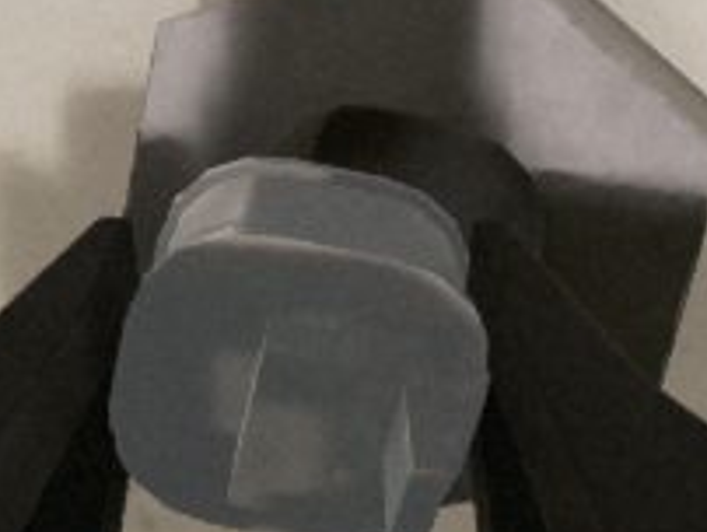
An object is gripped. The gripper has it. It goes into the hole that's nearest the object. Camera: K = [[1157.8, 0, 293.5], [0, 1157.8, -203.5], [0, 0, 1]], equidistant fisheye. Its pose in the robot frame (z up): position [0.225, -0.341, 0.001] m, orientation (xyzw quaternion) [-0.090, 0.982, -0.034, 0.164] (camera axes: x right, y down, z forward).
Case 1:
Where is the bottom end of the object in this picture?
(304, 304)
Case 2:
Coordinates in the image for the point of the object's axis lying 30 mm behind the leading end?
(290, 472)
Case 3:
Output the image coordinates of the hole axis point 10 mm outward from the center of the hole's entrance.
(369, 277)
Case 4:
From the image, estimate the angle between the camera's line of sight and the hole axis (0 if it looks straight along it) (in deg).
21 deg
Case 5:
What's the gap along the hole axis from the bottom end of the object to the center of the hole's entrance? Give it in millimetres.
18.0 mm
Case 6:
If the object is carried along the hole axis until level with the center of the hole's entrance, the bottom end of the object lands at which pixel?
(353, 255)
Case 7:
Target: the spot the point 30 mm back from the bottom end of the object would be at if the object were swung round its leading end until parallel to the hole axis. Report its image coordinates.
(184, 419)
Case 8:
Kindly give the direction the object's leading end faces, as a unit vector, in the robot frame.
[0.29, -0.08, -0.95]
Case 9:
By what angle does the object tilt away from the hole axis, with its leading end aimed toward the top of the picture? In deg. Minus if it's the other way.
8
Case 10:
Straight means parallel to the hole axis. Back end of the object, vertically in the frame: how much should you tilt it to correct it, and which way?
8°, up
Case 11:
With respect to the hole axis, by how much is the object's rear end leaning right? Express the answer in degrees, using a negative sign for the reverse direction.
16
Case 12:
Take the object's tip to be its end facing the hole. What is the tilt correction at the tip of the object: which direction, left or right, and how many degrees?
Right, 16°
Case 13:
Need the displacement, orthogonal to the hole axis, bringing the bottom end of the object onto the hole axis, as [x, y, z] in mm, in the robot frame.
[-4.3, -1.7, 0.0]
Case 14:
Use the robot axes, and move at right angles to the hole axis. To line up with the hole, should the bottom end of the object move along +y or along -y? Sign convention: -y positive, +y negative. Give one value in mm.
1.7
